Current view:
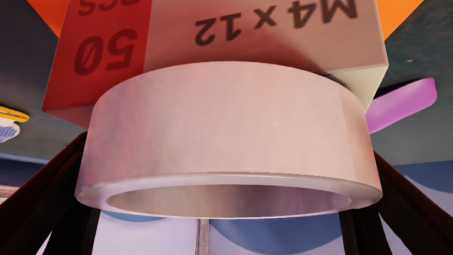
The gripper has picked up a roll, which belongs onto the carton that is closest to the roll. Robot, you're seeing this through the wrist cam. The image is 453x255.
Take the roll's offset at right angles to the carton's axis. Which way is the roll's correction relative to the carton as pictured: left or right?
Left
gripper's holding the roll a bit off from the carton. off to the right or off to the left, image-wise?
to the right
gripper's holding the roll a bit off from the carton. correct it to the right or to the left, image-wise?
to the left
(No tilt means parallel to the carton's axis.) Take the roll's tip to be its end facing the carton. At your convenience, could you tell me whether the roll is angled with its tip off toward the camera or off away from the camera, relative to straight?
Away
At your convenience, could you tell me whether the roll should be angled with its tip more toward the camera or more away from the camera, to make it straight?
Toward
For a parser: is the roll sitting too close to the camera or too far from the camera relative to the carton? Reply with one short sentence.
It is too close to the camera.
